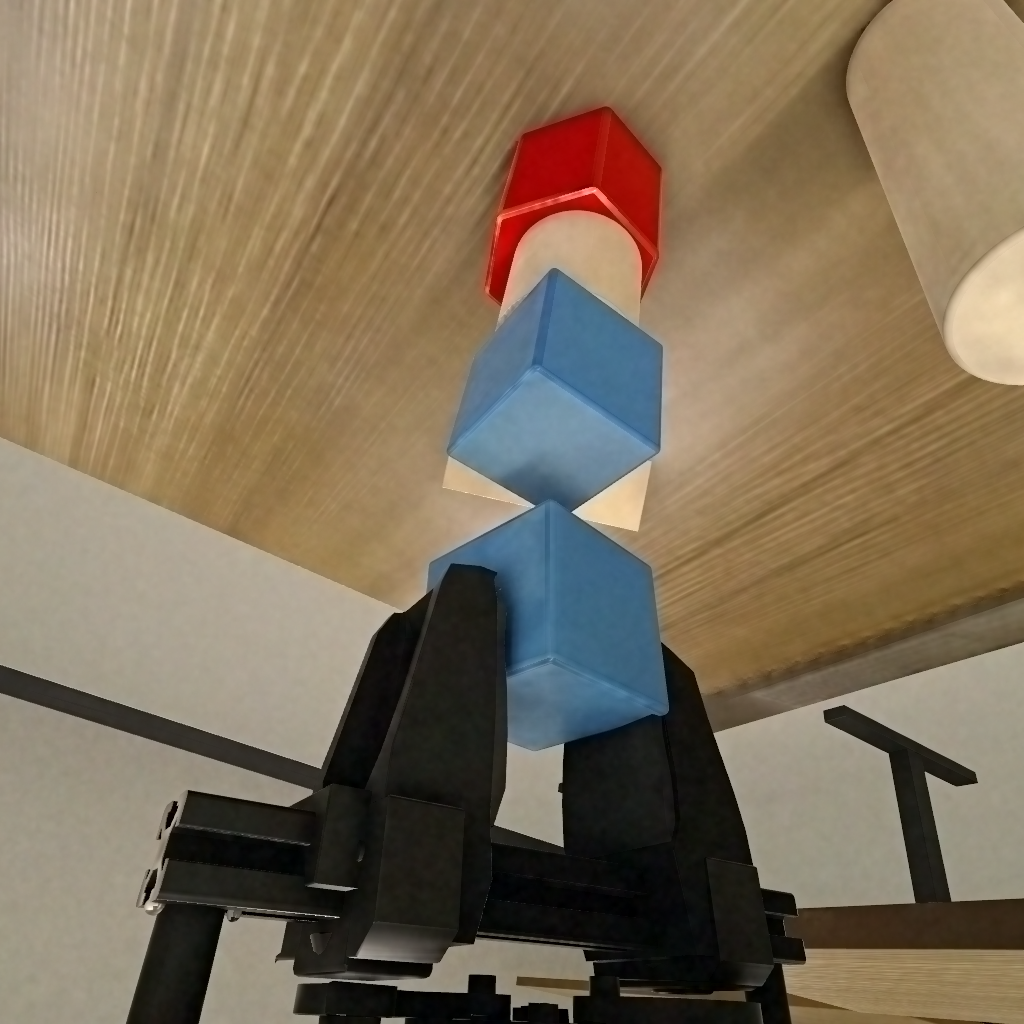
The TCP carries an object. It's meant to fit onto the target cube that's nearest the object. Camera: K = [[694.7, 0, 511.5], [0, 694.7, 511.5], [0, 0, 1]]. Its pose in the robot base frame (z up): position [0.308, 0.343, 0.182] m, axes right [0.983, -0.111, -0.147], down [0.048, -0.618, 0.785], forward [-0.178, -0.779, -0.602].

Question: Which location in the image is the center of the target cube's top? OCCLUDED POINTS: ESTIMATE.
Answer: (549, 453)
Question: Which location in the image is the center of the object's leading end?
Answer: (540, 563)
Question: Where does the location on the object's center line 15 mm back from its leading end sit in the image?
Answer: (541, 636)
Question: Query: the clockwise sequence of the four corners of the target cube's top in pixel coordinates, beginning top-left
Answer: (441, 454), (534, 364), (665, 451), (560, 522)
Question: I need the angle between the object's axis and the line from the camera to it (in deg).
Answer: 58
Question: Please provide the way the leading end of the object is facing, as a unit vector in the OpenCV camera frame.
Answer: [0.02, -0.81, 0.59]
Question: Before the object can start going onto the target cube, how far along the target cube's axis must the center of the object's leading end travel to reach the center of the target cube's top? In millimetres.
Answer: 12.3 mm
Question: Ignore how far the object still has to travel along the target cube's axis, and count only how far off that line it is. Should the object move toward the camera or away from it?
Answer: toward
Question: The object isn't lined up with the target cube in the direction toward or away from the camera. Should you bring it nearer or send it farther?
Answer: Nearer
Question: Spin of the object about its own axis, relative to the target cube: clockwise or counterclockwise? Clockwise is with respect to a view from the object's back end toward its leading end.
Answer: clockwise
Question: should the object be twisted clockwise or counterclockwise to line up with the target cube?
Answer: counterclockwise
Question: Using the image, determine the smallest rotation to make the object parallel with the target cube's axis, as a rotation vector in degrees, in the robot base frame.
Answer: [-2, -7, 0]
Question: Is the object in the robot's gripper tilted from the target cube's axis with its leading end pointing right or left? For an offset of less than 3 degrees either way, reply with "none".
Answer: left
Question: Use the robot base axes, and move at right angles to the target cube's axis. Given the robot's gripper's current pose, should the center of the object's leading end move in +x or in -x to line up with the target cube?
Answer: +x
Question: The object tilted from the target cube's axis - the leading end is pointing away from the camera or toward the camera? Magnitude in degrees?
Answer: 1 degree toward
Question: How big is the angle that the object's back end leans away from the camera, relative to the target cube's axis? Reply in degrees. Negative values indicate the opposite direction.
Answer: 1
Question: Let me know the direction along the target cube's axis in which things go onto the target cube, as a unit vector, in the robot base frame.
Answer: [0.00, 0.00, -1.00]
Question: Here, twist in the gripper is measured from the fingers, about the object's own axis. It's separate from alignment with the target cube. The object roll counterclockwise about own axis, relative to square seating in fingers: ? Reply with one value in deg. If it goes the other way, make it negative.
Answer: -11
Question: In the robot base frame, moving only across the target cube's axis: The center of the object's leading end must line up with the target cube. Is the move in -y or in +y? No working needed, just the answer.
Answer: +y
